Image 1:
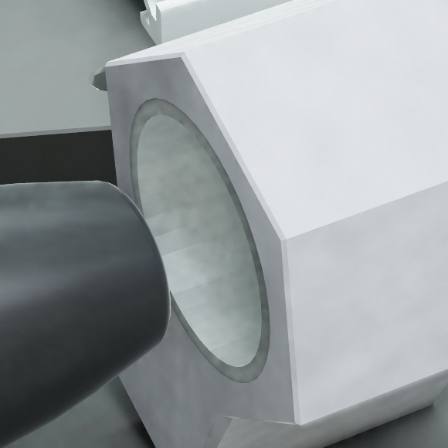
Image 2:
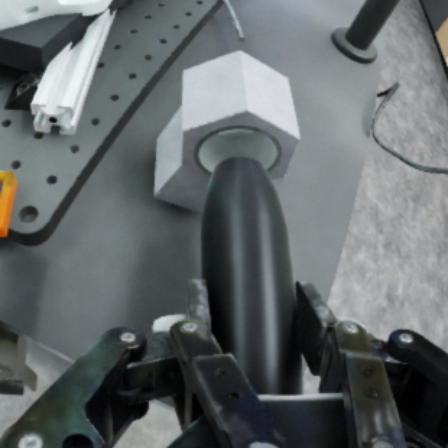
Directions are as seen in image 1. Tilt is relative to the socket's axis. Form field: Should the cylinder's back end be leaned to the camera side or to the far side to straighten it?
The back end should be leaned 2° to the far side.

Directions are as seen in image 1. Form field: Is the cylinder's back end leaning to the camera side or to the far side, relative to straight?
The back end leans 2° to the camera side.

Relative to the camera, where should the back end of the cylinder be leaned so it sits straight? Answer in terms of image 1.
Away from the camera
